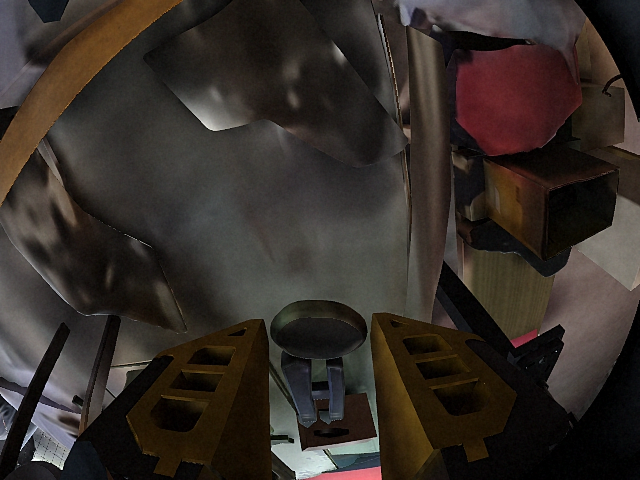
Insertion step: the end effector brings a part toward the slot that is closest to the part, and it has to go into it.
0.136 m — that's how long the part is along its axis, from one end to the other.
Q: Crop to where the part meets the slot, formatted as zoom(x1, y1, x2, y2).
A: zoom(190, 320, 350, 480)
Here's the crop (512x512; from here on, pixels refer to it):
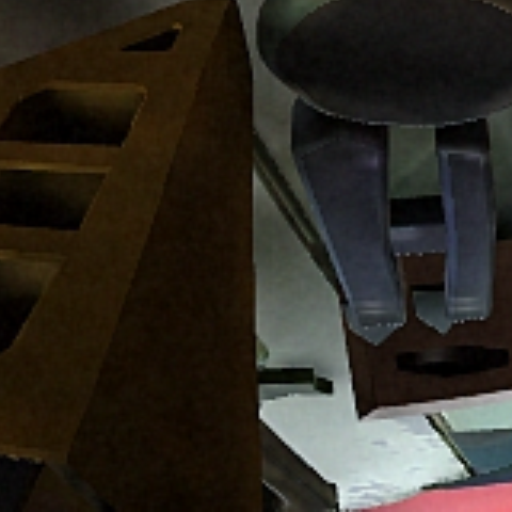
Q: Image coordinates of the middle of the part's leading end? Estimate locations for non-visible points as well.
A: (410, 337)
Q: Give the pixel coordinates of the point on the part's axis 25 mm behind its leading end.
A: (404, 306)
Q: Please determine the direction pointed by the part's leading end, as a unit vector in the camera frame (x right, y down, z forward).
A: [0.04, 0.76, 0.64]
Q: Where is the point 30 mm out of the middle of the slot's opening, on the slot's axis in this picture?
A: (491, 332)
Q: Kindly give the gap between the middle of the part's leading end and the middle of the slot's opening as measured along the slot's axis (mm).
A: 23.7
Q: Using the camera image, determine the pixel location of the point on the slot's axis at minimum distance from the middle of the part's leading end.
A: (483, 339)
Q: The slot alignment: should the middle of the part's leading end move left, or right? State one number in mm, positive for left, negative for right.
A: -15.9
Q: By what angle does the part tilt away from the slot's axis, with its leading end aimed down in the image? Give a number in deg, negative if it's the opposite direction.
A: 1
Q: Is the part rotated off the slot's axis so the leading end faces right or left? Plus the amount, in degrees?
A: 15° right
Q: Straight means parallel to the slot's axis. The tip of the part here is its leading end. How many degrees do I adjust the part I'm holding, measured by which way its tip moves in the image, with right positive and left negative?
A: -15°
